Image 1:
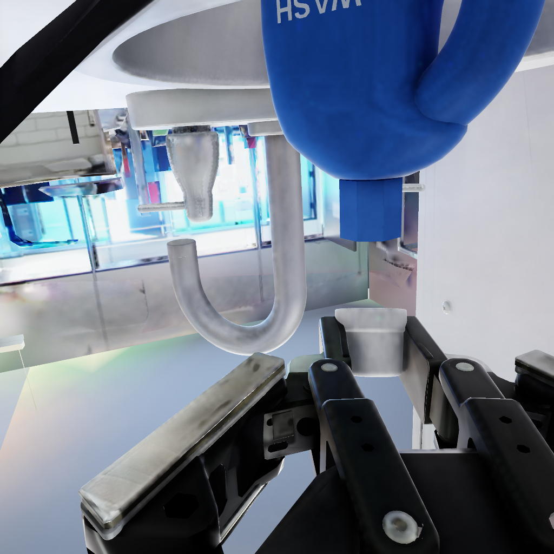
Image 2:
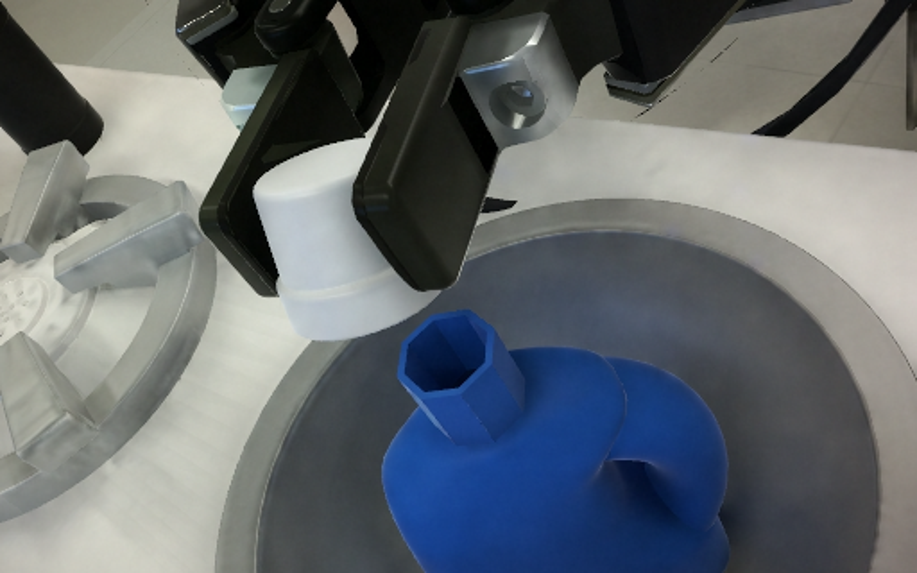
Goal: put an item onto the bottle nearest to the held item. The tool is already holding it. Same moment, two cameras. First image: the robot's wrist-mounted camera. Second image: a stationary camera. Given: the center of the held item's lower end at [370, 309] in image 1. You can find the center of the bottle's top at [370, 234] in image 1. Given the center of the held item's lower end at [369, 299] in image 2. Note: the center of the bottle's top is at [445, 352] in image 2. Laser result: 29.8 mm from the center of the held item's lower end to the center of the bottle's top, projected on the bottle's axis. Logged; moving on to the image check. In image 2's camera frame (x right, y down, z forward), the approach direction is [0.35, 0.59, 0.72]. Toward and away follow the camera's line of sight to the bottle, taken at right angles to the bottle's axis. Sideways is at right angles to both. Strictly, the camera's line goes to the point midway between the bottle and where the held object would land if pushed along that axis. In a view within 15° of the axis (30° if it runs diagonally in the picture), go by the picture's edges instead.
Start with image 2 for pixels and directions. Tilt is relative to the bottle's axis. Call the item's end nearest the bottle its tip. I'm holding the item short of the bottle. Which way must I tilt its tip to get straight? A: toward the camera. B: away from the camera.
B
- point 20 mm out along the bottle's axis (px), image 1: [370, 293]
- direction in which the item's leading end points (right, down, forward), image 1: [0.01, -0.99, 0.12]
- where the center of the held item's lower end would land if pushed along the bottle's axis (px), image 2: [439, 396]
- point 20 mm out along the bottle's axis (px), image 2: [402, 288]
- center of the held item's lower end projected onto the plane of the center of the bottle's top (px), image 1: [369, 228]
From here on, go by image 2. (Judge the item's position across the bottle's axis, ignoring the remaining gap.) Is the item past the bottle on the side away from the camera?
No
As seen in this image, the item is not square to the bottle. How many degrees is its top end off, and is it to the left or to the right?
14 degrees, to the right
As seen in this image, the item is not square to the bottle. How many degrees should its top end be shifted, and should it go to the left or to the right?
14 degrees, to the left
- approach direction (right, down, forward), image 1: [-0.07, -0.95, -0.30]
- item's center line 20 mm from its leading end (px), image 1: [371, 365]
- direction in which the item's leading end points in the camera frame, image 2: [0.28, 0.87, 0.41]
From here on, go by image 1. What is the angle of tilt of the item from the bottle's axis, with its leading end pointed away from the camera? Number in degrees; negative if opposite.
25
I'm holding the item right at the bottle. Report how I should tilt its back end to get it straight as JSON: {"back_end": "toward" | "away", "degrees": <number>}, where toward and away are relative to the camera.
{"back_end": "away", "degrees": 25}
